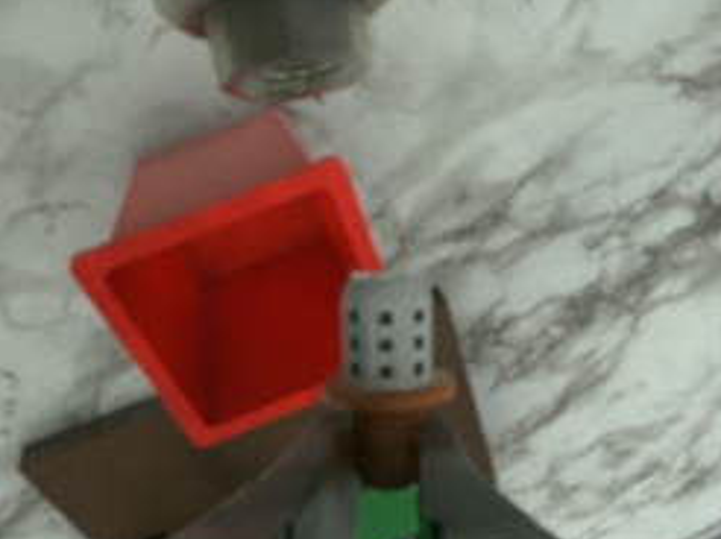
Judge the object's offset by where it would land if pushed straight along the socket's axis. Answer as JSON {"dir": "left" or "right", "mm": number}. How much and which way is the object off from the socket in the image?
{"dir": "right", "mm": 9.5}
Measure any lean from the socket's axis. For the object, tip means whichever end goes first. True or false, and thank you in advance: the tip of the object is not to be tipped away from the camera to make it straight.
False
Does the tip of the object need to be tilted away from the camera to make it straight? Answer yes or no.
yes
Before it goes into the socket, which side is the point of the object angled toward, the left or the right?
It's angled toward the right.
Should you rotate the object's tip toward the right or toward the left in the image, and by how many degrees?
Toward the left, 9.7°
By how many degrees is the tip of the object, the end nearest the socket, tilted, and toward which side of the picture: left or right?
9.7° to the right
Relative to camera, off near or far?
Far
